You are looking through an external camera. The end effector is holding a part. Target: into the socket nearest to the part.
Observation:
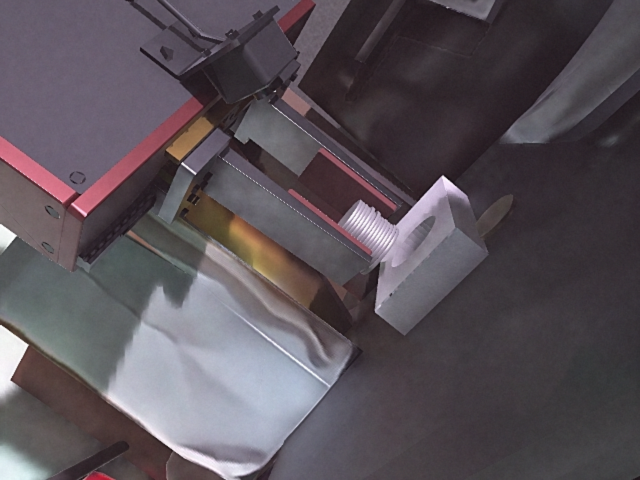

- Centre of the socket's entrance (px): [413, 241]
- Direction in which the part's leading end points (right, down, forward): [0.79, 0.61, 0.09]
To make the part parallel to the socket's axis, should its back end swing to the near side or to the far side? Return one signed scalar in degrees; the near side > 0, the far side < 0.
0
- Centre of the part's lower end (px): [380, 251]
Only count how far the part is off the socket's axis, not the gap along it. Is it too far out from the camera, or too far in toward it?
Too far out from the camera, 3 mm.
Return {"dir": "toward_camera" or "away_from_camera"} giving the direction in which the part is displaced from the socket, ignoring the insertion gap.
{"dir": "away_from_camera"}
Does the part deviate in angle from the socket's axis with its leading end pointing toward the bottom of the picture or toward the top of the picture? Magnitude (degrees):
1 degree up
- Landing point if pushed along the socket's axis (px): [393, 262]
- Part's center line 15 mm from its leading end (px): [353, 230]
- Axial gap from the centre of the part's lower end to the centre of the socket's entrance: 7 mm
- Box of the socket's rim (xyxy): [391, 215, 435, 266]
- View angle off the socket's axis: 77 degrees
